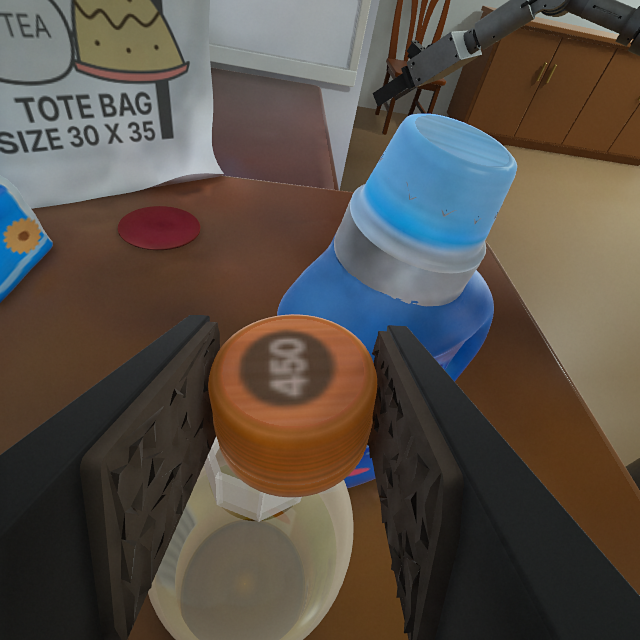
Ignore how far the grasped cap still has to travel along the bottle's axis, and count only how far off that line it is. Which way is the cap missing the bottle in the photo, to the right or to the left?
It's missing it to the right.
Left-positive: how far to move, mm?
6 mm
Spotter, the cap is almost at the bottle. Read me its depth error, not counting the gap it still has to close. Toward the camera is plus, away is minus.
-1 mm
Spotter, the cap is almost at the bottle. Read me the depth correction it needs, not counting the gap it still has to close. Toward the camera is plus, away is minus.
+1 mm
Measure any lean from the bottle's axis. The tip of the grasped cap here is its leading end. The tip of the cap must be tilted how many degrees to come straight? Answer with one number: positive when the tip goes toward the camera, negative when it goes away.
-2°
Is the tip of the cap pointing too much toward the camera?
Yes
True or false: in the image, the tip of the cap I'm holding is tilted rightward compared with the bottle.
True
